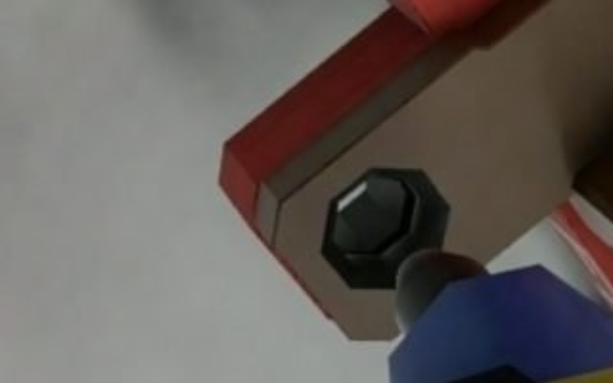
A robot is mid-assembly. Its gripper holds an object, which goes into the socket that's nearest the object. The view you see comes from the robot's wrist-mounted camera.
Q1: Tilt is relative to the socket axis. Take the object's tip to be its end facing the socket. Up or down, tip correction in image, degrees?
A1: Down 2°

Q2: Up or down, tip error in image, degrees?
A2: Up 2°

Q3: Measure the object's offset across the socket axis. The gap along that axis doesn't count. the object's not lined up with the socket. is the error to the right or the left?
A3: to the left

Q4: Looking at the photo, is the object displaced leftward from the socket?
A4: Yes

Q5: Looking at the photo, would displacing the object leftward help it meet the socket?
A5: No

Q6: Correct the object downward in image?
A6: Yes

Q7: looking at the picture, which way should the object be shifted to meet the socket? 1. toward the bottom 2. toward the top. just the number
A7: 1

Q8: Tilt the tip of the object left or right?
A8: Left

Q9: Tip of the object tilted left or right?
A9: Right

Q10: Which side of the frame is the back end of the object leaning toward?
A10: Left
